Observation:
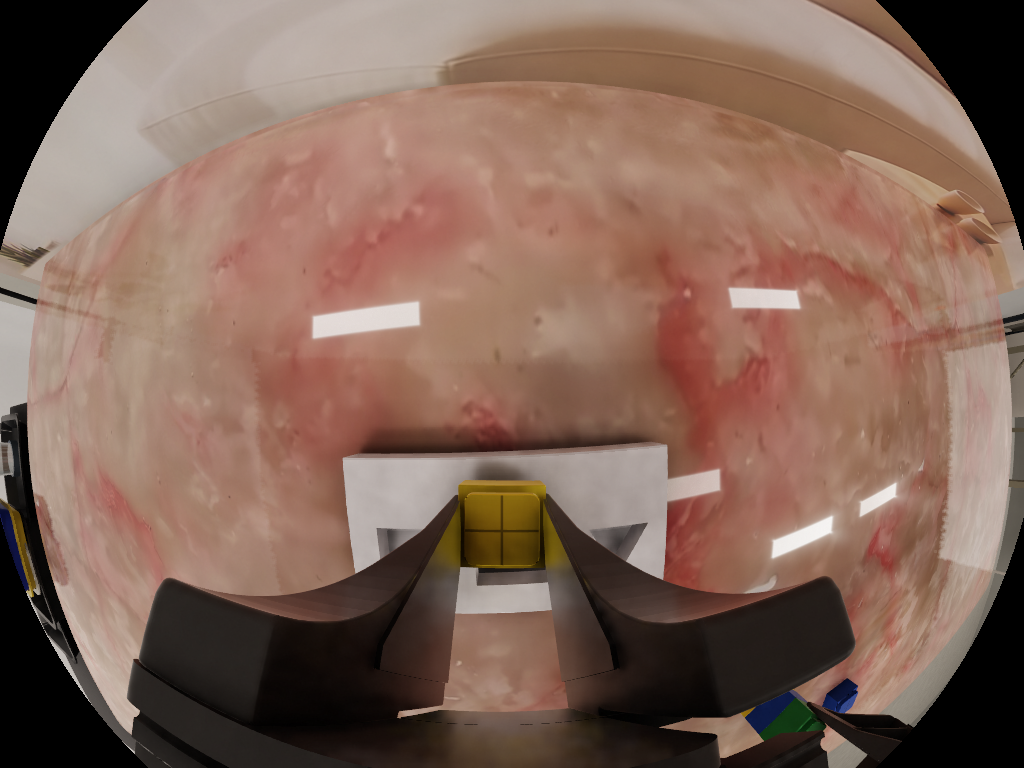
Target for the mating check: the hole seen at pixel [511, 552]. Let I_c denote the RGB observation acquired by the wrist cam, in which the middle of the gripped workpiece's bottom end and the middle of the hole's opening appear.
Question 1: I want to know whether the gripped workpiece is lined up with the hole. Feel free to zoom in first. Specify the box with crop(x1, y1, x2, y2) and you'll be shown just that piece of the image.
crop(360, 370, 640, 650)
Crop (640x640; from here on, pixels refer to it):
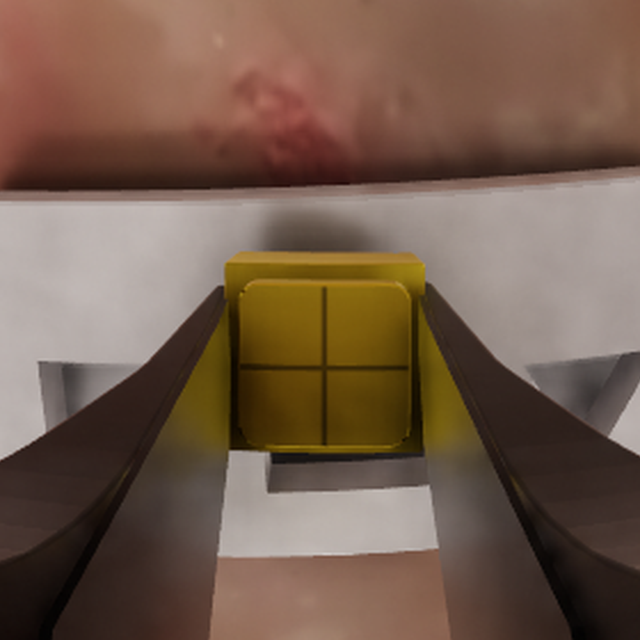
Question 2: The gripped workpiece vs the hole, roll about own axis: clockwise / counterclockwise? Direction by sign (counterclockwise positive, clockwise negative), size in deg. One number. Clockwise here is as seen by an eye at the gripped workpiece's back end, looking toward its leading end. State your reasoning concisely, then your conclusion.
Across its leading end, its midline runs from (238, 336) to (413, 337)
Matched to the hole, that would run from (238, 340) to (413, 333)
So it's rolled about 3° clockwise
Answer: -3
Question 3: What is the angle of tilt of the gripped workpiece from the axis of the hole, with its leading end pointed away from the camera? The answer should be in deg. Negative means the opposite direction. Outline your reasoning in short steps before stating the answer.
Leading end at (325, 338)
20 mm back along its center line: (324, 362)
If it were straight, that would be at (325, 373)
The difference has a component of 11.0 px closer to the camera
At about 5.86 px/mm, that's 11.0 / 5.86 = 1.9 mm
Its back end leans asin(1.9 / 20) = 5° that way, so its leading end points farther from the camera
Answer: 5
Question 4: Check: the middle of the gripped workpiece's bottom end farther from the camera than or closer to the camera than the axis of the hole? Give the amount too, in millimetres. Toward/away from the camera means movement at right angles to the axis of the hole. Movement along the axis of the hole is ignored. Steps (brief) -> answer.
Leading end at (325, 338), hole at (346, 417)
Gap along the axis ≈ 8.7 mm
Pushed straight in, it lands at (325, 325)
Its miss has a component of 92.4 px closer to the camera
Scale that way ≈ 4.77 px/mm
Offset = 92.4 / 4.77 = 19.4 mm
Answer: 19.4 mm closer
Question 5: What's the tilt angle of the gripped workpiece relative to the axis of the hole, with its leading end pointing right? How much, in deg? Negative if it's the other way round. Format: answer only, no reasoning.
0
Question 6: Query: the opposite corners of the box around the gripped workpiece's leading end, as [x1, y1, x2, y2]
[238, 251, 413, 419]
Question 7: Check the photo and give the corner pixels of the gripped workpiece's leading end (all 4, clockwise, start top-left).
(238, 251), (413, 252), (412, 419), (239, 418)
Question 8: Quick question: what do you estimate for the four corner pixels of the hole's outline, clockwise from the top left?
(256, 340), (429, 333), (432, 485), (266, 493)
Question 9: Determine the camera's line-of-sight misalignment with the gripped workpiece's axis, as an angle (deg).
11
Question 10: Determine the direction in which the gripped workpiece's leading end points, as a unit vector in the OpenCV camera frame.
[-0.02, 0.17, 0.99]
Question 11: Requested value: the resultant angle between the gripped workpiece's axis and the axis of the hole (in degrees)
5
